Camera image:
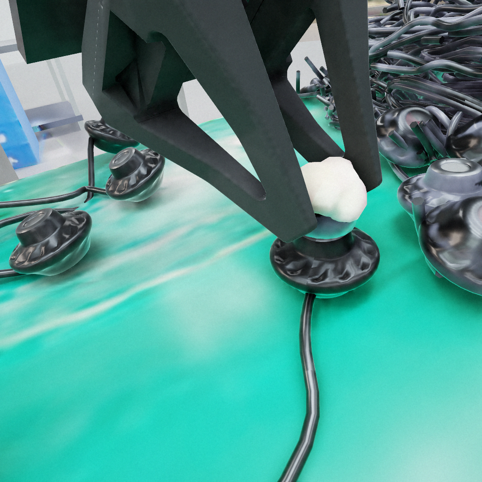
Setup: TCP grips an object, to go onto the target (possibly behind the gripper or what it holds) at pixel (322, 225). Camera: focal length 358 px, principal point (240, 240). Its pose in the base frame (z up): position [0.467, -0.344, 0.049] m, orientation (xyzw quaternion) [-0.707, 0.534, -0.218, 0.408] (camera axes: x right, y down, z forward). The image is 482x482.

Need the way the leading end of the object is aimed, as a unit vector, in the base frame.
[0.07, 0.17, -0.98]

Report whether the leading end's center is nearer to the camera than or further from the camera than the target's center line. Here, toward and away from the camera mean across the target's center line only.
Nearer

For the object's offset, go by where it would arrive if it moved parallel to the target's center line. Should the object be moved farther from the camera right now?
Yes

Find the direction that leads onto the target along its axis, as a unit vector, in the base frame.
[0.00, 0.00, -1.00]

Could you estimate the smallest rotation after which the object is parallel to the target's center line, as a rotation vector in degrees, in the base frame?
[-10, 4, 0]

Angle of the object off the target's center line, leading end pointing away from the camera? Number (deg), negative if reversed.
6

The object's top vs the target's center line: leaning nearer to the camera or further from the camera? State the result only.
Nearer

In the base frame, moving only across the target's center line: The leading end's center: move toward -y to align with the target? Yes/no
Yes

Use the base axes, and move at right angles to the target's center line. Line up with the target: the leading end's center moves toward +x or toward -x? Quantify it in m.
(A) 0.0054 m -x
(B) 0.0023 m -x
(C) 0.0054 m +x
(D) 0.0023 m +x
C

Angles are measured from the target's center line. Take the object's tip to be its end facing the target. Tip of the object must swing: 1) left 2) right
2

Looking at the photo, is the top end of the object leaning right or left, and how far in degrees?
Right, 9°

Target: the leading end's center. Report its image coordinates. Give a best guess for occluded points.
(318, 214)

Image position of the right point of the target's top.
(349, 225)

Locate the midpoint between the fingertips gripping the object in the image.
(337, 212)

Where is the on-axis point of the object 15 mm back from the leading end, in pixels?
(326, 175)

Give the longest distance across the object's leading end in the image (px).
76 px

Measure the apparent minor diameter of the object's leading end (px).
45 px

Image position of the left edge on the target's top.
(296, 226)

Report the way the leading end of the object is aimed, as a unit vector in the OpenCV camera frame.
[-0.01, 0.74, 0.68]

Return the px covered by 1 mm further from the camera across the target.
1.5

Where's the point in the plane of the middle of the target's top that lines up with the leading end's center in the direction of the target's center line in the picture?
(318, 234)

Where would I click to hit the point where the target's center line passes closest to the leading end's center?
(323, 206)

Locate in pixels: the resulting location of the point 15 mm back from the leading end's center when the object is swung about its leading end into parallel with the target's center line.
(318, 173)

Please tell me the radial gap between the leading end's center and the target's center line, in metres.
0.0054 m
